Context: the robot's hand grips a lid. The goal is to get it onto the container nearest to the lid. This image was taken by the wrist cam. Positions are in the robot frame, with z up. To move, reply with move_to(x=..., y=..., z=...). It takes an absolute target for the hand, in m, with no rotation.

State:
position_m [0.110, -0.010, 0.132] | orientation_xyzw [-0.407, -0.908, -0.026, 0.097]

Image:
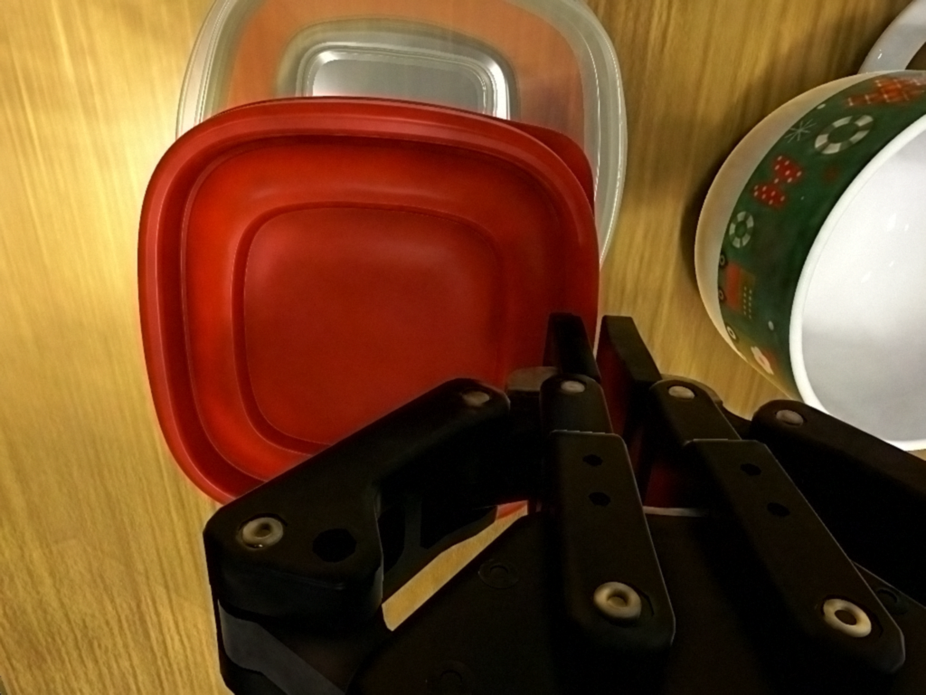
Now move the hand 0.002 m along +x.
move_to(x=0.112, y=-0.010, z=0.132)
